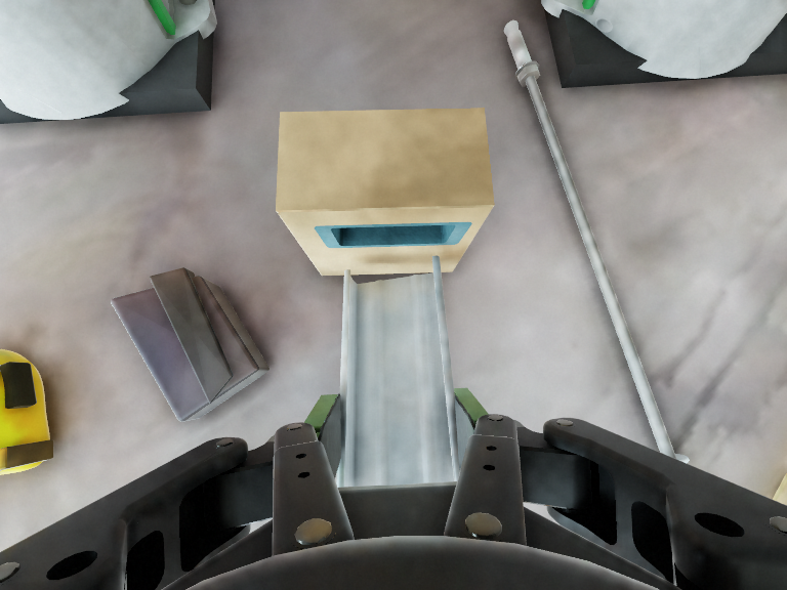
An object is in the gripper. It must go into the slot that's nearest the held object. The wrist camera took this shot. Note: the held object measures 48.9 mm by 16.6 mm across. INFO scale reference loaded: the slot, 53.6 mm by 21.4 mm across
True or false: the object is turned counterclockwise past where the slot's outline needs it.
True

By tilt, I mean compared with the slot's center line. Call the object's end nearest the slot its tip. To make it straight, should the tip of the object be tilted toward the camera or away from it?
The tip should be tilted 14.4° toward the camera.

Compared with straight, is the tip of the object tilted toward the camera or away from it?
The tip is tilted 14.4° away from the camera.

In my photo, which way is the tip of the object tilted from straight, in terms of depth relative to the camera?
Away from the camera

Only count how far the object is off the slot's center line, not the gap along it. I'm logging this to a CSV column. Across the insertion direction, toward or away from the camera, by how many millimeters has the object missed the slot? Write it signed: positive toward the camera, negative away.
-24.1

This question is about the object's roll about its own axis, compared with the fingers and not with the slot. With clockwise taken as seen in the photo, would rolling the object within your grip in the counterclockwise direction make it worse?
Yes

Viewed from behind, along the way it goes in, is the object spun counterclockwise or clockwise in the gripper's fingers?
counterclockwise
